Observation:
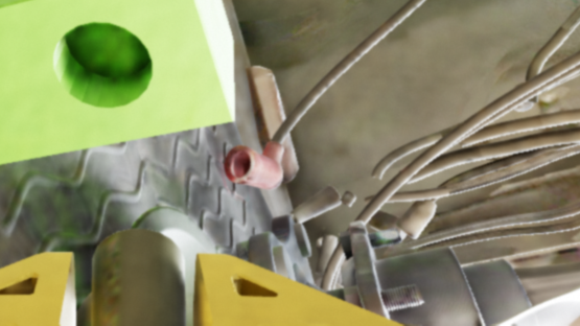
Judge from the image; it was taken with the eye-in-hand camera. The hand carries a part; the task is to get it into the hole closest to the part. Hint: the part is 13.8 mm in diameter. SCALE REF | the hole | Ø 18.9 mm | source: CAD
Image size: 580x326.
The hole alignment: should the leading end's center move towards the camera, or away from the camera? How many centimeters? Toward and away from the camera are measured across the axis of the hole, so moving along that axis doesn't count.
1.03 cm towards

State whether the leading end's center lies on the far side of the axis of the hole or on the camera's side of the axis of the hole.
far side

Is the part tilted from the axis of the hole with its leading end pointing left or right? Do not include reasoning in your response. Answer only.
left

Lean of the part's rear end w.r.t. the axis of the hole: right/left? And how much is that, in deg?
6° right
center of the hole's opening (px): (102, 66)
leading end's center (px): (138, 261)
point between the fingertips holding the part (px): (134, 274)
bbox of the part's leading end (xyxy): [92, 226, 183, 294]
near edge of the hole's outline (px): (110, 23)
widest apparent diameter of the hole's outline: 100 px
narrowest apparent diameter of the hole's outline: 83 px
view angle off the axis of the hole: 33°
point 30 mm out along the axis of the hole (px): (71, 172)
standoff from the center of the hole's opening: 3.45 cm
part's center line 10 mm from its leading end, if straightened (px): (130, 318)
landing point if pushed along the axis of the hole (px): (157, 123)
